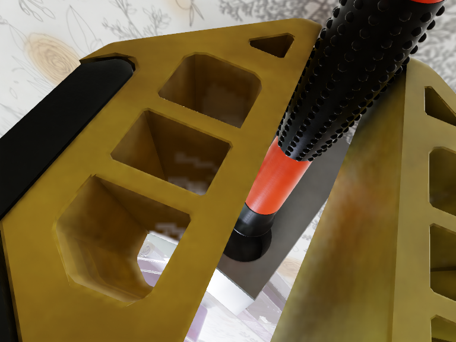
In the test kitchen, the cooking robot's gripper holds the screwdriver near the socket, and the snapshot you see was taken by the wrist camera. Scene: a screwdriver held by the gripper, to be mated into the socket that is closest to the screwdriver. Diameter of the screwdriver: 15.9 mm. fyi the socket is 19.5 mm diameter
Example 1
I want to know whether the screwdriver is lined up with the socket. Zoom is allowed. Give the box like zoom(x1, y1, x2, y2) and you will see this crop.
zoom(180, 80, 370, 270)
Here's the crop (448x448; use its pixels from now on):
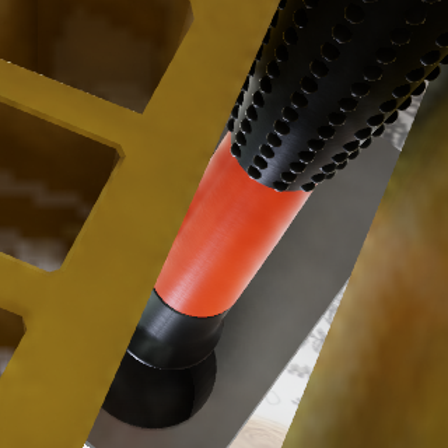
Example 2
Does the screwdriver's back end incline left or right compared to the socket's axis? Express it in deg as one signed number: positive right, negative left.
-1
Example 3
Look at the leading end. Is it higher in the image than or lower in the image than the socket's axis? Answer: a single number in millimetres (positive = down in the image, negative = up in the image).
-6
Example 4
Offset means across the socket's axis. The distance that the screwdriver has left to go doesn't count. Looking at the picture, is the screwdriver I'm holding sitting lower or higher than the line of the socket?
higher
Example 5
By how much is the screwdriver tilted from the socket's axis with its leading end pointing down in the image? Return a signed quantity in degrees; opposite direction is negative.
-3
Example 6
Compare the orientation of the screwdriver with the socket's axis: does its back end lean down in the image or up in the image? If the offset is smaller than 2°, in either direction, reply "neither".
down
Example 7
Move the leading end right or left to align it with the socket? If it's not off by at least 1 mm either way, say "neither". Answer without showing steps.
left
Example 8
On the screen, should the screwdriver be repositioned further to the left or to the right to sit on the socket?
It should be repositioned further to the left.
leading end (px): (164, 318)
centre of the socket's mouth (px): (148, 358)
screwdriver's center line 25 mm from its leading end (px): (213, 245)
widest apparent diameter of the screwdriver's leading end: 114 px
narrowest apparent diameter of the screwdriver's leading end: 103 px
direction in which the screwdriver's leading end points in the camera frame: [-0.18, 0.44, 0.88]
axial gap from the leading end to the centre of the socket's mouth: 1 mm
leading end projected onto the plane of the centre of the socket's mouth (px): (162, 322)
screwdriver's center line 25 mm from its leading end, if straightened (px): (216, 235)
